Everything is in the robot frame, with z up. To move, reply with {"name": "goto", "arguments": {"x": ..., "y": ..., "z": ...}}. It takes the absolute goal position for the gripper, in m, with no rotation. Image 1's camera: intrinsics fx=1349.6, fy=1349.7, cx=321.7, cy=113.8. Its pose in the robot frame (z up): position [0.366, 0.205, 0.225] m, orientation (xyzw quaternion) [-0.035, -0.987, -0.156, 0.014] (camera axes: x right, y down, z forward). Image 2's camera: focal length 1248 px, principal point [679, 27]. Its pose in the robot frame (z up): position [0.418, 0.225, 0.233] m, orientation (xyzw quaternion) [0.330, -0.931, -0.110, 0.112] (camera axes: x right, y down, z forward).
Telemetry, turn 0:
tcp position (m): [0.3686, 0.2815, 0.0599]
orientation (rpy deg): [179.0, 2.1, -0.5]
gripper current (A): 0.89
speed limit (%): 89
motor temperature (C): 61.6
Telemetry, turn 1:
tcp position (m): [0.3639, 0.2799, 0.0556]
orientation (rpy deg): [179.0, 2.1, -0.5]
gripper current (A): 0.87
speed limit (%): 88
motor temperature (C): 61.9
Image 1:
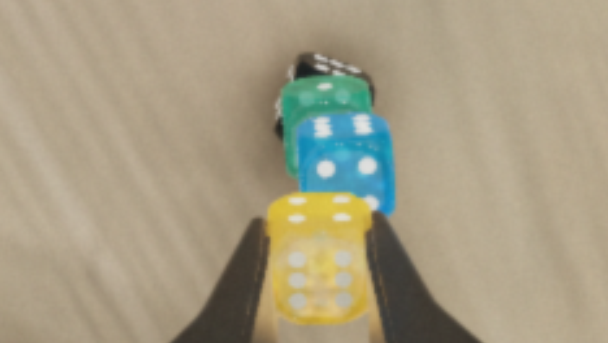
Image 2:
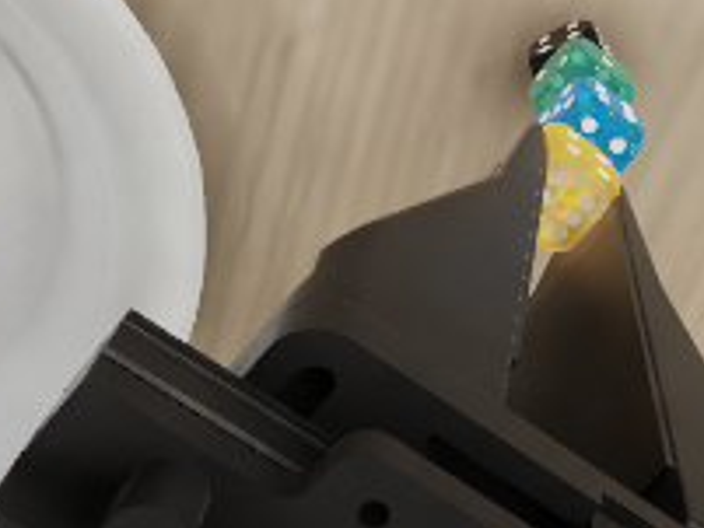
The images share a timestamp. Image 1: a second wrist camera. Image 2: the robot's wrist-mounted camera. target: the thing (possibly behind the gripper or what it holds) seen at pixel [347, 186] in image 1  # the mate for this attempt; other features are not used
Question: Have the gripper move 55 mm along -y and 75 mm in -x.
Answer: {"name": "goto", "arguments": {"x": 0.2889, "y": 0.2249, "z": 0.0556}}
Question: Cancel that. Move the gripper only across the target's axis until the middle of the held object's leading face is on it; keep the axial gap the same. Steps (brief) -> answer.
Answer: Now at [0.3639, 0.2799, 0.0556]
Move by [-0.0045, -0.0038, 0.0000]
x: 0.3639 - 0.0045 = 0.3594
y: 0.2799 - 0.0038 = 0.2761
z: 0.0556 + 0.0000 = 0.0556
=> {"name": "goto", "arguments": {"x": 0.3594, "y": 0.2761, "z": 0.0556}}
